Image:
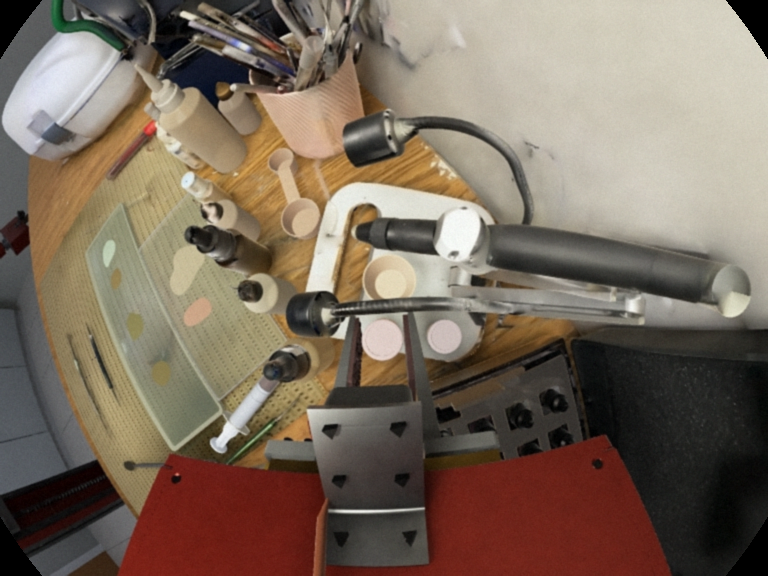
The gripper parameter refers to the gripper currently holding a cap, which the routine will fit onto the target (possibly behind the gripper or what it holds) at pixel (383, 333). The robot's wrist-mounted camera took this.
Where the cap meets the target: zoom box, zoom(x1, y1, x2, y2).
zoom(330, 280, 430, 380)
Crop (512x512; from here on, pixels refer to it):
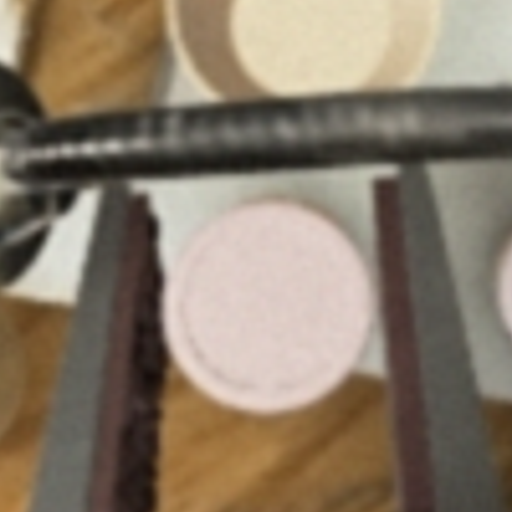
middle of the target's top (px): (272, 275)
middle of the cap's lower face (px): (270, 309)
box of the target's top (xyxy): [193, 195, 351, 354]
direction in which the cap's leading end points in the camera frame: [0.06, 0.24, 0.97]
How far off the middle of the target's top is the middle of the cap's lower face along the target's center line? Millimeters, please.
Unclear from nearly end-on: roughly 26 to 48 mm. A look from the side would help.
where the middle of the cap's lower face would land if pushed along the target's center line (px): (286, 292)
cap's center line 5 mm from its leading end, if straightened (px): (267, 312)
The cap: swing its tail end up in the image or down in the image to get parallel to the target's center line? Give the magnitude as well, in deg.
Can't tell exactly from this view: probably between 2° down and 31° down. A closer look or another angle would help.
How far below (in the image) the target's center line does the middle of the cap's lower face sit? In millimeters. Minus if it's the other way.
+2.2
